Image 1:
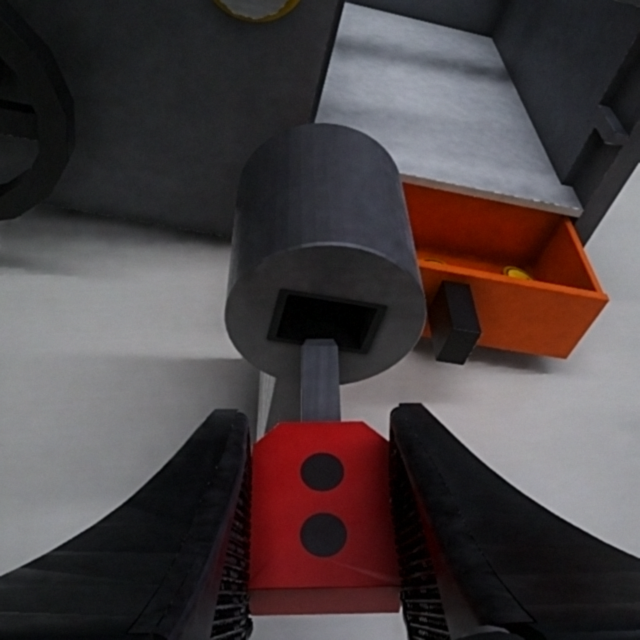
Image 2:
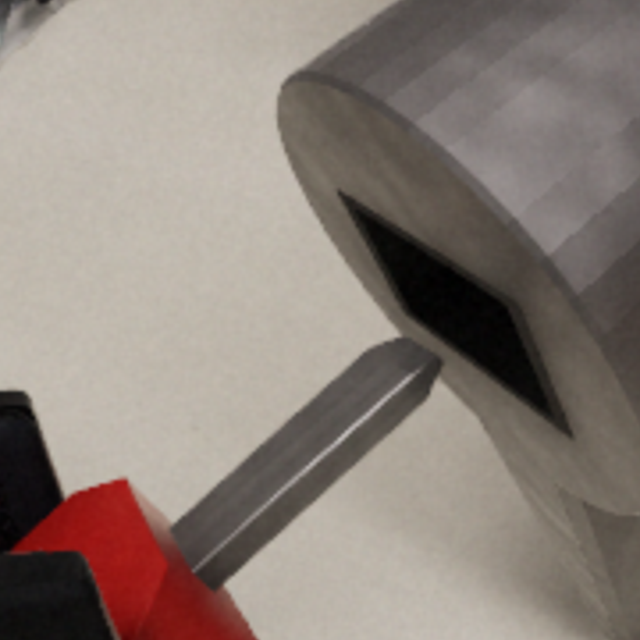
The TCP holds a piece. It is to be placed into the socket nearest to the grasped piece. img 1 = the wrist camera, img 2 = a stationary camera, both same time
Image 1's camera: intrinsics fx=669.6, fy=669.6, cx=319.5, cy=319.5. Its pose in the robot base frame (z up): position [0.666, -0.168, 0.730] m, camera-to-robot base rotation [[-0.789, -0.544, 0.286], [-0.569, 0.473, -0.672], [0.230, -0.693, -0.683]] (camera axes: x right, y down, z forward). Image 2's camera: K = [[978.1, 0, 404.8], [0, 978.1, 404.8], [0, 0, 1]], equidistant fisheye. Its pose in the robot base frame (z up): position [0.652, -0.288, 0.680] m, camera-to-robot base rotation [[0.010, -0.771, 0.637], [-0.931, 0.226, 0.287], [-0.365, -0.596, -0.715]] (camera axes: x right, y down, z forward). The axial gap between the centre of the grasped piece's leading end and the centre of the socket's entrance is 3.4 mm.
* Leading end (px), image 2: [424, 348]

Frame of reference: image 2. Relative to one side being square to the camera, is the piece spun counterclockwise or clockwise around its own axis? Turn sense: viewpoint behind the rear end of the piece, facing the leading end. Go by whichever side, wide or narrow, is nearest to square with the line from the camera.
Clockwise
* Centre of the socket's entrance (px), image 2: [451, 309]
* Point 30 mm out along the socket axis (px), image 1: [330, 432]
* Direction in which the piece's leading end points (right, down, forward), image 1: [-0.02, -0.73, 0.68]
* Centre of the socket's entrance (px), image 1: [325, 323]
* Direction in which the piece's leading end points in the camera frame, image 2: [0.73, -0.67, 0.13]
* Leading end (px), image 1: [319, 340]
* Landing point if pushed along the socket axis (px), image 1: [319, 329]

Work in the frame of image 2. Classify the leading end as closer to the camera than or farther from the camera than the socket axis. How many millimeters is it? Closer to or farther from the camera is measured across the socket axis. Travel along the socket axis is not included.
Farther, 2.3 mm

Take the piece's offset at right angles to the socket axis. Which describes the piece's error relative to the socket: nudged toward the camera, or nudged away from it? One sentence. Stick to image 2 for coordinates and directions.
It's nudged away from the camera.
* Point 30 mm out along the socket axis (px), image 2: [168, 553]
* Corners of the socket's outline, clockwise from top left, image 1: [287, 294], [377, 308], [360, 349], [275, 337]
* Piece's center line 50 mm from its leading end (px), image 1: [323, 555]
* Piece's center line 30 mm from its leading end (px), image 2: [155, 592]

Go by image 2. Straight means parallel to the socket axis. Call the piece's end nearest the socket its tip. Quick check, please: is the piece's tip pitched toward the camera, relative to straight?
Yes

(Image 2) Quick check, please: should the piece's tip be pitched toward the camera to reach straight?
No

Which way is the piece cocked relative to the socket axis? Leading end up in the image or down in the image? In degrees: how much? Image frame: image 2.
Up, 1°
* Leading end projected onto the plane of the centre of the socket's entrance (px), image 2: [453, 323]

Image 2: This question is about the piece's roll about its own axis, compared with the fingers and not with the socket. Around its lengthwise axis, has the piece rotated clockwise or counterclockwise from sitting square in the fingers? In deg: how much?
0°

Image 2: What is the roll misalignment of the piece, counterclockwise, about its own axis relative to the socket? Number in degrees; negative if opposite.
14
